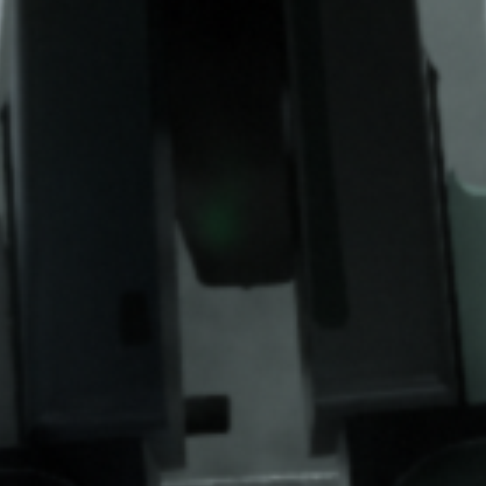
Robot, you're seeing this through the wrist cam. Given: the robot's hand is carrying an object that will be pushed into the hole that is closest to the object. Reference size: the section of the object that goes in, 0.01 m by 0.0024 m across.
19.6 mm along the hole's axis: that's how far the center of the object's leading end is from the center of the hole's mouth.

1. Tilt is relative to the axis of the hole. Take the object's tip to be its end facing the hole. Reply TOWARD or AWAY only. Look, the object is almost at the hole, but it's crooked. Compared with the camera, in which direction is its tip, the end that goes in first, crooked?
AWAY
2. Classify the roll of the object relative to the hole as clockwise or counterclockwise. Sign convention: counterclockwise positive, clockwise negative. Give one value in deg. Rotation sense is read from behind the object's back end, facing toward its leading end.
-1
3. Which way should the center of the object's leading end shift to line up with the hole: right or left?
Left
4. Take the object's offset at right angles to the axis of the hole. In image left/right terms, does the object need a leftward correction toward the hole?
Yes
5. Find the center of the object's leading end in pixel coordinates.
(247, 277)
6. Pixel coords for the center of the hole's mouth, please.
(164, 417)
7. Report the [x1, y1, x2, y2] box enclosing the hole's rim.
[98, 394, 230, 441]
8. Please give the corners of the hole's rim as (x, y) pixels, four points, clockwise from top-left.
(100, 401), (230, 394), (230, 434), (98, 441)
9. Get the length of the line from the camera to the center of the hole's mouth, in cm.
17.0 cm
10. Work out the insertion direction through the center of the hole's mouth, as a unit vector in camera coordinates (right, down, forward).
[0.05, 0.72, 0.70]
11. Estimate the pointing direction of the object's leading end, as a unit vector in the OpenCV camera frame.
[0.02, 0.51, 0.86]
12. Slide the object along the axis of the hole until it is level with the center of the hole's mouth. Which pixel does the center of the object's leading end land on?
(262, 405)
